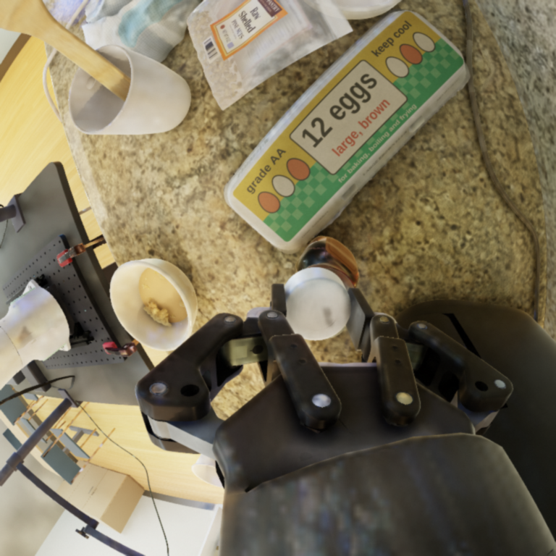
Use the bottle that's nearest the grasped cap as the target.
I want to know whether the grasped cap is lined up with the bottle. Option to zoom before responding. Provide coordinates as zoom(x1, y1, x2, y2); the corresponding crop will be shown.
zoom(240, 200, 440, 400)
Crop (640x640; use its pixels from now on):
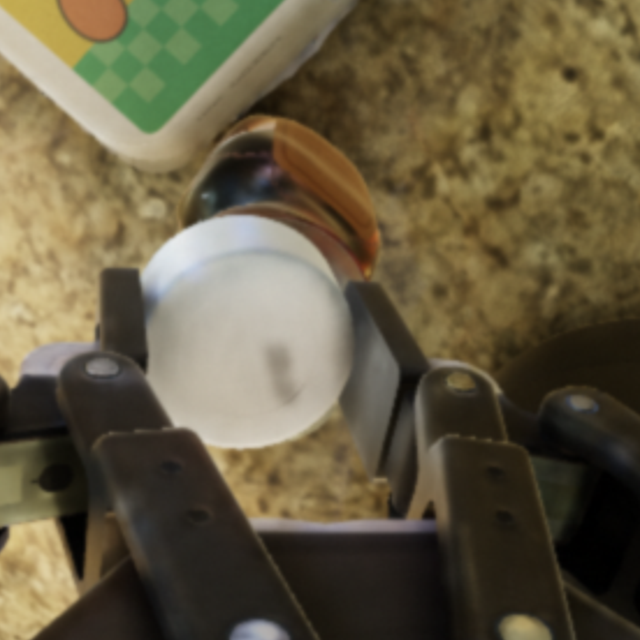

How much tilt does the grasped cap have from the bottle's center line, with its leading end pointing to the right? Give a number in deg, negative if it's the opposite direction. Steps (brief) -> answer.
Leading end at (236, 316)
10 mm back along its center line: (242, 335)
If it were straight, that would be at (232, 340)
The difference has a component of 9.7 px to the right
At about 5.39 px/mm, that's 9.7 / 5.39 = 1.8 mm
Its rear end leans asin(1.8 / 10) = 10° that way, so its leading end points to the left
Answer: -10

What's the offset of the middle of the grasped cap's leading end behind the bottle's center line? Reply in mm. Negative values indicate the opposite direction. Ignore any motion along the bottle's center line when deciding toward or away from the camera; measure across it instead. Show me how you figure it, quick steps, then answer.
Leading end at (236, 316), bottle at (264, 379)
Gap along the axis ≈ 15.7 mm
Pushed straight on, it lands at (242, 282)
Its miss has a component of 93.7 px toward the viewer
Scale that way ≈ 4.07 px/mm
Offset = 93.7 / 4.07 = 23.0 mm
Answer: -23.0

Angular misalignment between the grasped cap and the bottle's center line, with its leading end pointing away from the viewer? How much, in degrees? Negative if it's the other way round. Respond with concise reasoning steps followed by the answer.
Leading end at (236, 316)
10 mm back along its center line: (242, 335)
If it were straight, that would be at (232, 340)
The difference has a component of 5.5 px toward the viewer
At about 4.72 px/mm, that's 5.5 / 4.72 = 1.2 mm
Its rear end leans asin(1.2 / 10) = 7° that way, so its leading end points away from the viewer
Answer: +7
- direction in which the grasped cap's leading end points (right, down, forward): [0.00, -0.29, 0.96]
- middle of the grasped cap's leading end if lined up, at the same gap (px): (260, 418)
